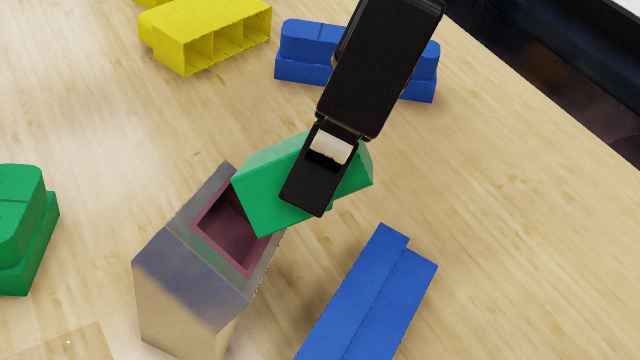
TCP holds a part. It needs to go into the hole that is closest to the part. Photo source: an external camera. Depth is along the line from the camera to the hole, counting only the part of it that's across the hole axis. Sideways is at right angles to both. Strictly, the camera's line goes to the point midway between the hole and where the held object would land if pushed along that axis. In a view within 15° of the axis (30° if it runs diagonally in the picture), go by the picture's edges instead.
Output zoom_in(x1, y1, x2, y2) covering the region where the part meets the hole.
zoom_in(130, 30, 390, 290)
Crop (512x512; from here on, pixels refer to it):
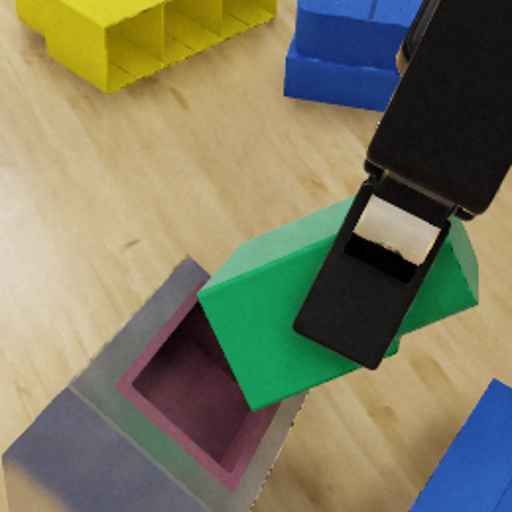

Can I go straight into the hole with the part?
No. Tilt the part's tail end 22° toward the top of the picture and 10° nearer to the camera, pivoting on its leading end. Turn it 3° anticlockwise, as seen from its tail end. Shift the part 4.6 mm toward the bottom of the picture and 2.1 mm nearer to the camera. Then slide it straight in.

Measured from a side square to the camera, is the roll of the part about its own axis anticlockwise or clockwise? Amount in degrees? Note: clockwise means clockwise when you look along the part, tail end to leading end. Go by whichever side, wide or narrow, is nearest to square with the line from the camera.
9° anticlockwise

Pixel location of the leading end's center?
x=246, y=321

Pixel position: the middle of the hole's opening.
x=216, y=376

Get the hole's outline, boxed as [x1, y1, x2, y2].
[130, 292, 288, 475]

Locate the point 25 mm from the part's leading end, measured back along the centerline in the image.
x=335, y=284

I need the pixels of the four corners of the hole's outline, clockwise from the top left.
x=204, y=292, x=288, y=369, x=230, y=475, x=130, y=384

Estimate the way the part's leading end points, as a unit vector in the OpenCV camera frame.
[-0.91, 0.38, 0.16]

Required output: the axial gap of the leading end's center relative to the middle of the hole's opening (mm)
16.2

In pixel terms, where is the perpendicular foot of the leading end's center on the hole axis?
x=256, y=336

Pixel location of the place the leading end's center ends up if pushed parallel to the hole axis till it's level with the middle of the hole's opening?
x=206, y=361
